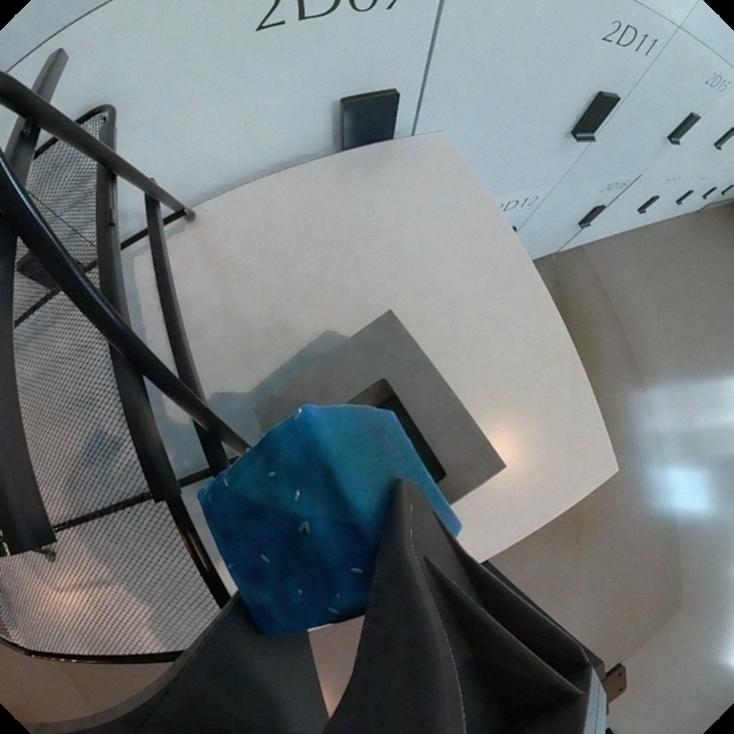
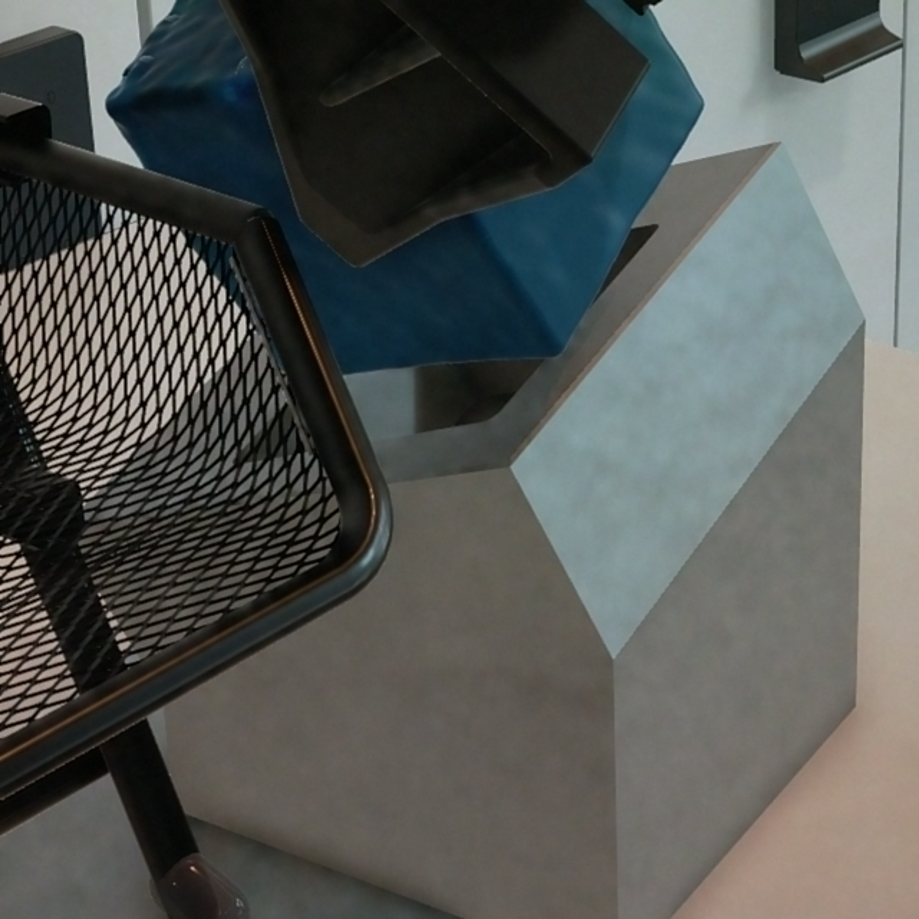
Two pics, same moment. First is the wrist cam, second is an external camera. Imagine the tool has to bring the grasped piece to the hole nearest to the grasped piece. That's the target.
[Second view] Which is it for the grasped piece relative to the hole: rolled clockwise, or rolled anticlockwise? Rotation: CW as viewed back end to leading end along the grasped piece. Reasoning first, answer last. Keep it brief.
Across its leading end, its midline runs from [415, 376] to [569, 116]
Matched to the hole, that would run from [422, 376] to [562, 117]
So it's rolled about 3° clockwise
Final answer: Clockwise

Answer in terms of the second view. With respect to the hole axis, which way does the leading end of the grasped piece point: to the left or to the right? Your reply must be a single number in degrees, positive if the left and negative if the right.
-5

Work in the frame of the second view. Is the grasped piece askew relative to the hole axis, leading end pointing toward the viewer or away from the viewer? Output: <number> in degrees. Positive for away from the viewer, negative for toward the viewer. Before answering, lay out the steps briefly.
If it were straight, the grasped piece would be seen about 71° from end-on
It's seen about 58° from end-on
Its back end leans 71 - 58 = 13° toward the viewer, so its leading end points away from the viewer
Final answer: 13

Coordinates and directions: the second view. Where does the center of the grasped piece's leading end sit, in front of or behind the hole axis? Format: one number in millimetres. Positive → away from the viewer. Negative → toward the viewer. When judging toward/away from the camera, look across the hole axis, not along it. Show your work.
The second view: leading end at [495, 242], hole at [445, 342]
The first view: leading end at [369, 501], hole at [361, 458]
Let g be the gap along the axis, d the offset away from the second view's camera, and s the offset to the right in the second view
s ≈ 15.3 mm
In the second view it looks 10.6 mm out along the axis: 0.94 g + 0.34 d - 0.01 s = 10.6
In the first view it looks 16.7 mm across the axis (down is positive): -1.0 d - 0.01 s = 16.7
Solving: g = 17.5 mm, d = -16.9 mm
Final answer: -16.9
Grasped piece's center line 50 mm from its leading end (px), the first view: [295, 532]
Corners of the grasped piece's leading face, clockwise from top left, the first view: [293, 474], [391, 405], [465, 528], [350, 581]
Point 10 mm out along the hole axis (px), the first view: [354, 456]
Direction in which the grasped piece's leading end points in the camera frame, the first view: [0.45, 0.14, 0.88]
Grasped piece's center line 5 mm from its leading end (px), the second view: [480, 220]
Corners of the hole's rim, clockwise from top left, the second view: [408, 272], [666, 219], [488, 426], [223, 466]
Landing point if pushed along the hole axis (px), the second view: [541, 331]
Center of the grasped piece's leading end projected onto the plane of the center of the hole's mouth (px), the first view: [381, 500]

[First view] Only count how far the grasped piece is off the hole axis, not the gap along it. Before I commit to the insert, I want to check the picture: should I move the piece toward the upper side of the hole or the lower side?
Move it toward the upper side in the picture.

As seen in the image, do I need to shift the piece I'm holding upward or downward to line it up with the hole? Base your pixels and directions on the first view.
upward
